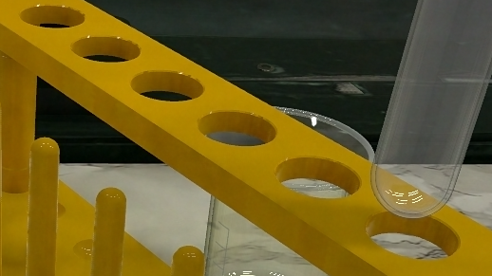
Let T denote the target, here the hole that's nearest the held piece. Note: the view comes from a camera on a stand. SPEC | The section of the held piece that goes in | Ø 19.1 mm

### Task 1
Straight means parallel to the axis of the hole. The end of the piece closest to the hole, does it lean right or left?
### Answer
It leans left.
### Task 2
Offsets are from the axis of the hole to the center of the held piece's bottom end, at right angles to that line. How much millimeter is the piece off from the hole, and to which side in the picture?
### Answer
3.4 mm to the left
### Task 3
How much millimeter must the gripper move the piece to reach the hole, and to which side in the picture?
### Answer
3.4 mm to the right
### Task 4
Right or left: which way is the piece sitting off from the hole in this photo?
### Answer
left
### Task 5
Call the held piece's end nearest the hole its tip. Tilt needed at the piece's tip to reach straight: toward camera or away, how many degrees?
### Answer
Away, 2°
